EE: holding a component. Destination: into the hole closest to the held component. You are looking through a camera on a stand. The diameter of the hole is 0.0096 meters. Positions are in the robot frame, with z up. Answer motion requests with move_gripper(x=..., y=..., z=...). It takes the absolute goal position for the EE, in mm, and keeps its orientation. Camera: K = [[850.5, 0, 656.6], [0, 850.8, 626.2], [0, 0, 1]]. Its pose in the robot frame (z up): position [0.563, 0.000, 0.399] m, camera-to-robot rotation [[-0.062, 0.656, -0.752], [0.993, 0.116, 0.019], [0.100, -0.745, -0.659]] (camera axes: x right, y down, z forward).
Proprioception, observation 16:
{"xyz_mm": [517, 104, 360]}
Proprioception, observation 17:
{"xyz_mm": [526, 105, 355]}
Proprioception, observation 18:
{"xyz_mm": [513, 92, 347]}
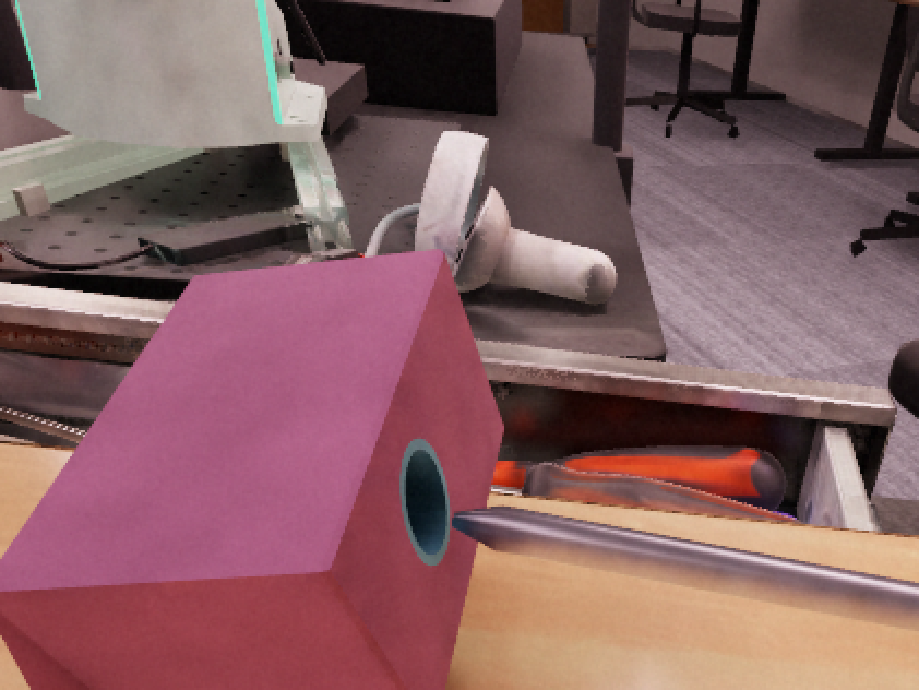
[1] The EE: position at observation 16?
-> [517, 104, 360]
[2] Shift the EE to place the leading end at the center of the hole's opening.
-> move_gripper(x=514, y=90, z=349)
